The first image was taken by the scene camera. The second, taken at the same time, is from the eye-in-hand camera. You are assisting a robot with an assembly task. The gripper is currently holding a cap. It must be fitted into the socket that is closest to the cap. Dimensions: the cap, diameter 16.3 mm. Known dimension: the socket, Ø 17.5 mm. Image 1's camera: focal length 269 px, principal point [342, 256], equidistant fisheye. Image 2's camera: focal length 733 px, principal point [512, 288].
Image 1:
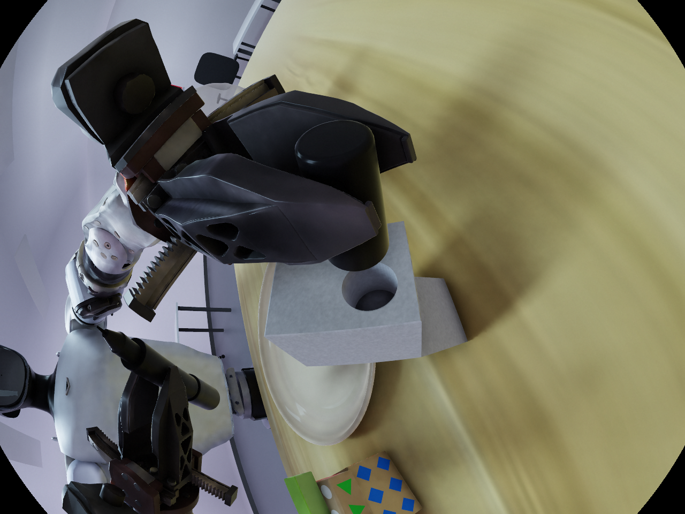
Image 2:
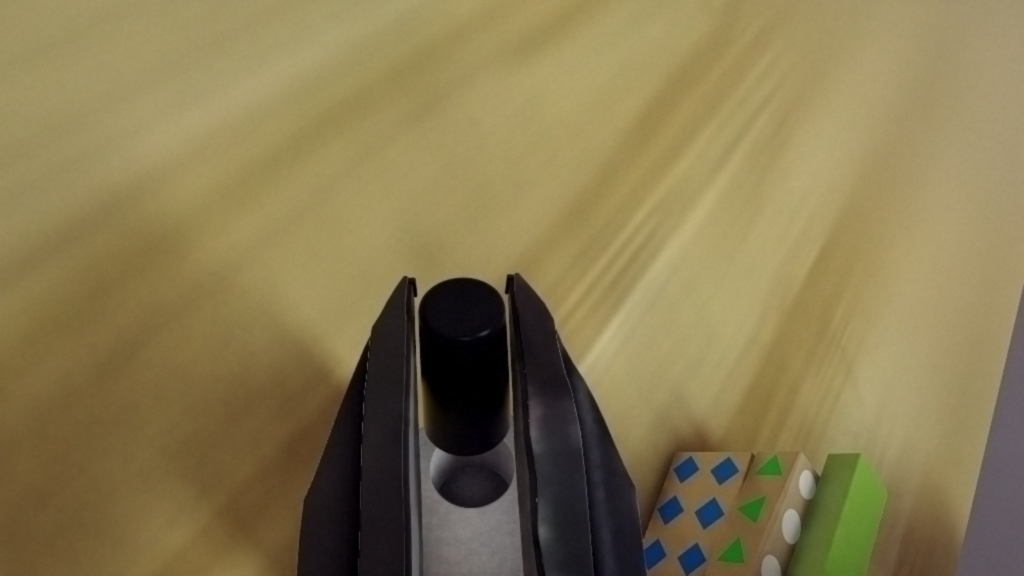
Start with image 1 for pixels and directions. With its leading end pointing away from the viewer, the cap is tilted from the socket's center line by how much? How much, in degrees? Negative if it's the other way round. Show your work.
If it were straight, the cap would be seen about 42° from end-on
It's seen about 37° from end-on
Its back end leans 42 - 37 = 5° toward the viewer, so its leading end points away from the viewer
Answer: 5
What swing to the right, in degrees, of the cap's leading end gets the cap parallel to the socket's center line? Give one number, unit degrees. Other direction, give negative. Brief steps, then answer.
Leading end at [356, 243]
30 mm back along its center line: [333, 139]
If it were straight, that would be at [318, 137]
The difference has a component of 12.6 px to the right
At about 5.82 px/mm, that's 12.6 / 5.82 = 2.2 mm
Its back end leans asin(2.2 / 30) = 4° that way, so its leading end points to the left
Answer: 4
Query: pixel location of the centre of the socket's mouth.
[369, 285]
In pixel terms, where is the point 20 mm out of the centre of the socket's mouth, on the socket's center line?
[354, 244]
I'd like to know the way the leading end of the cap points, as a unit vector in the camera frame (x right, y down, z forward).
[0.17, 0.55, 0.82]
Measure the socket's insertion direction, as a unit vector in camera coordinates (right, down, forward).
[0.26, 0.59, 0.77]
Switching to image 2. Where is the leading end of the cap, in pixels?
[467, 419]
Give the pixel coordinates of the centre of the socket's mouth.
[472, 467]
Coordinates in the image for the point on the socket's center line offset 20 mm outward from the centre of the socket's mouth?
[469, 419]
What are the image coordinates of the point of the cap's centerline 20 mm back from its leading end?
[463, 348]
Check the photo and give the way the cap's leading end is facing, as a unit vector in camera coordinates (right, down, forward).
[-0.02, 0.71, 0.70]
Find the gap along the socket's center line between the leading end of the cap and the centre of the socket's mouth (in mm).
19.8
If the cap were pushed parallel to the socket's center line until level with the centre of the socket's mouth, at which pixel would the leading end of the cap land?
[470, 466]
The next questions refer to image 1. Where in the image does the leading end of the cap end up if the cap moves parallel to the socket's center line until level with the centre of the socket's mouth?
[370, 284]
